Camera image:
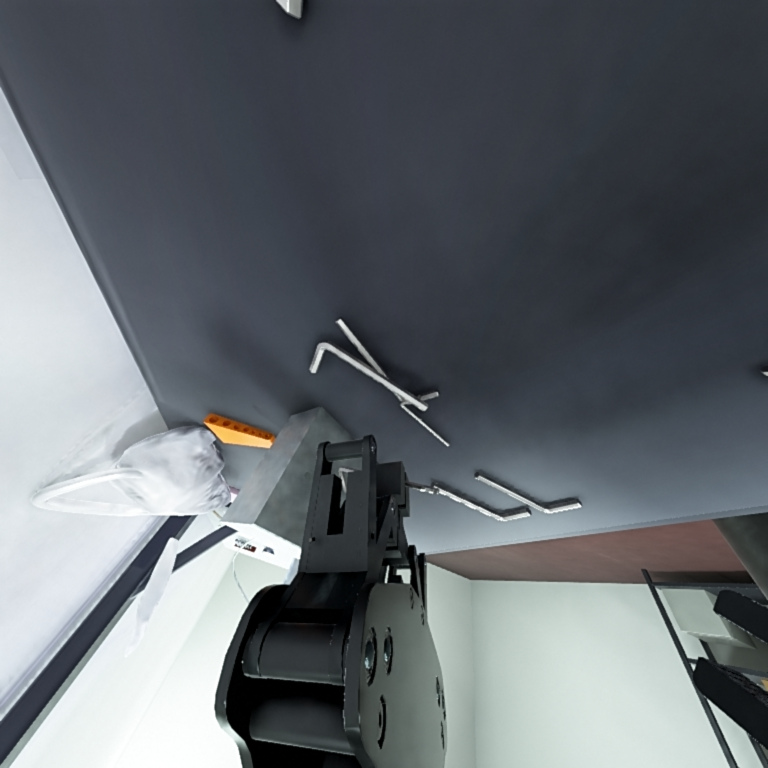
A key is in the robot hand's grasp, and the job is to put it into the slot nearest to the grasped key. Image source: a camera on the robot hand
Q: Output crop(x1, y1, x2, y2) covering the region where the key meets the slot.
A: crop(240, 390, 430, 580)
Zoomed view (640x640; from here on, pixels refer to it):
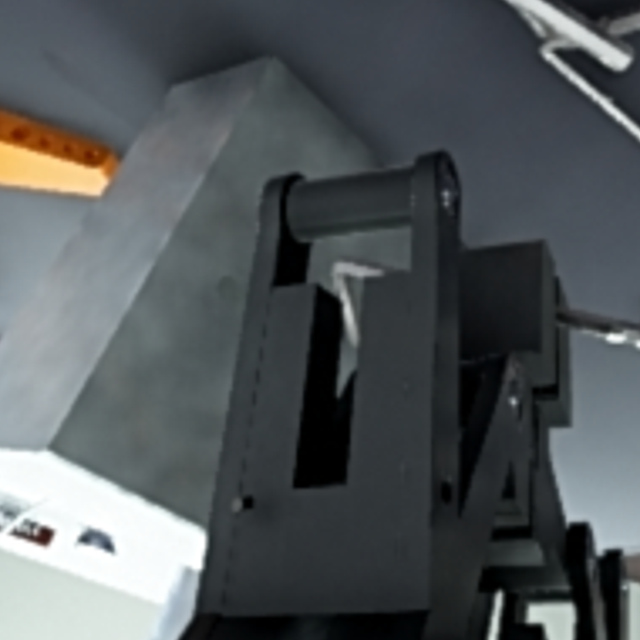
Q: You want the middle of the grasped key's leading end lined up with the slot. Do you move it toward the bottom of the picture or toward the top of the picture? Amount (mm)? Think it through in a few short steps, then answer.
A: Leading end at (342, 300), slot at (254, 308)
Gap along the axis ≈ 25.5 mm
Pushed straight in, it lands at (241, 307)
Its miss has a component of 1.5 px toward the top of the picture
Scale that way ≈ 5.9 px/mm
Offset = 1.5 / 5.9 = 0.3 mm
Final answer: 0.3 mm down
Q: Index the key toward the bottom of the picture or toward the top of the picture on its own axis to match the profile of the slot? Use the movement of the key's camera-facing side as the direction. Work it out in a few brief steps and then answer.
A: Across its leading end, its midline runs from (337, 305) to (346, 295)
Matched to the slot, that would run from (338, 307) to (345, 293)
So it's rolled about 23° toward the top of the picture
Final answer: down
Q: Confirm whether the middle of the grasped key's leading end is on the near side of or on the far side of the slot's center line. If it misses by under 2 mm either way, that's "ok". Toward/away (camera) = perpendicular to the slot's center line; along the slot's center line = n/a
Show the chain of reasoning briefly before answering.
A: Leading end at (342, 300), slot at (254, 308)
Gap along the axis ≈ 25.5 mm
Pushed straight in, it lands at (241, 307)
Its miss has a component of 13.3 px to the near side
Scale that way ≈ 4.44 px/mm
Offset = 13.3 / 4.44 = 3.0 mm
Final answer: near side
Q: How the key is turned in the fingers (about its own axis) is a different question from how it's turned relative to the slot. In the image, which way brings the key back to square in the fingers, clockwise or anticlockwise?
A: anticlockwise
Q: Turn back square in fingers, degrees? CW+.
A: -16°
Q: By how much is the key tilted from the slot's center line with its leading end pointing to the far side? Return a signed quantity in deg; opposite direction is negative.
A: -8
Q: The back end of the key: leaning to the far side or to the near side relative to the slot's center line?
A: far side
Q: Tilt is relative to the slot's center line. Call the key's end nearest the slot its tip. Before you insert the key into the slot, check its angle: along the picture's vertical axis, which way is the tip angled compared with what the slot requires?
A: Up
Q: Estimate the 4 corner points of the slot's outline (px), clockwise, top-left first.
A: (225, 271), (292, 321), (283, 343), (214, 293)
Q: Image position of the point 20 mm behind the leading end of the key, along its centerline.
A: (444, 327)
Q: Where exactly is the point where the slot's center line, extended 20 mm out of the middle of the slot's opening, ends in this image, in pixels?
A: (331, 302)
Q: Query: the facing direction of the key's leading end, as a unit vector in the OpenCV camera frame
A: [-0.87, -0.01, 0.49]
